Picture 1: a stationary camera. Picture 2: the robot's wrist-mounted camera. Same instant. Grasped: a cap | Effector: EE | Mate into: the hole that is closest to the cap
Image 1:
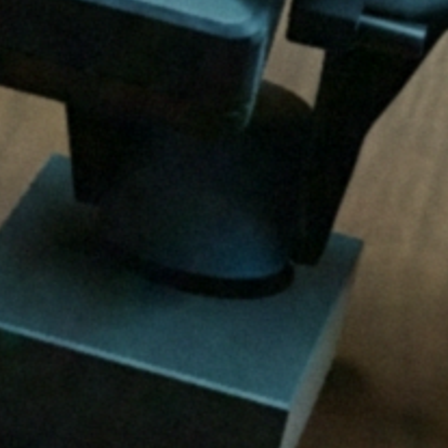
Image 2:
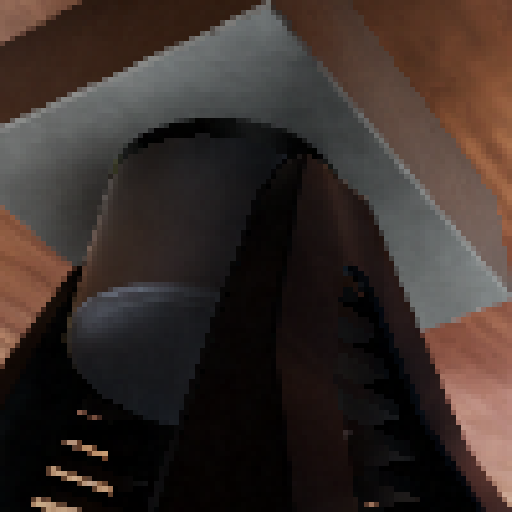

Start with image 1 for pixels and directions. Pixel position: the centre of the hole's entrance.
[197, 254]
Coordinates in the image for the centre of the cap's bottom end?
[189, 241]
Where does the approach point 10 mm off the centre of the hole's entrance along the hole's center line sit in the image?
[210, 199]
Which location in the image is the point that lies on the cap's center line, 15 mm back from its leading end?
[209, 156]
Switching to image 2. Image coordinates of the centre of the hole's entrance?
[224, 198]
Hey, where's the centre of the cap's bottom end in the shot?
[218, 219]
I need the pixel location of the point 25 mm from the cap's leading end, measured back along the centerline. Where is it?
[191, 363]
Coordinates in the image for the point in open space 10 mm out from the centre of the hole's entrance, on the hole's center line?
[219, 254]
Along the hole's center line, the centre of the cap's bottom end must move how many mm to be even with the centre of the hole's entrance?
2.3 mm
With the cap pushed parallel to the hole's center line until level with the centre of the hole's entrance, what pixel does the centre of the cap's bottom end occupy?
[219, 207]
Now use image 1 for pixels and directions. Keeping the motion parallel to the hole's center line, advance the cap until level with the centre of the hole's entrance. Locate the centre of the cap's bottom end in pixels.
[186, 254]
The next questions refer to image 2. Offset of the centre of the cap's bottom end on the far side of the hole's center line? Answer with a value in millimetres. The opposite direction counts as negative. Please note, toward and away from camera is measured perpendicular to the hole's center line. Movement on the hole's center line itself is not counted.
2.0
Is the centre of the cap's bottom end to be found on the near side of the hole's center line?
No
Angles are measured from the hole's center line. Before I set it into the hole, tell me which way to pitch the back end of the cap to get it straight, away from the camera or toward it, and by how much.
Away from the camera by 4°
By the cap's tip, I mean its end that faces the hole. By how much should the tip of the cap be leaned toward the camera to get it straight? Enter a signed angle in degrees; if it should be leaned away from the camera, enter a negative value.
4°
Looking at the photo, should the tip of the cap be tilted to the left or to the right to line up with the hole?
To the left.
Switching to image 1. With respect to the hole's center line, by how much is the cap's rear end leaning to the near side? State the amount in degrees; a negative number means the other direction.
-5
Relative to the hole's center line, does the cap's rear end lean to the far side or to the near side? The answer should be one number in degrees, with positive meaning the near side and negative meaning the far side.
-5
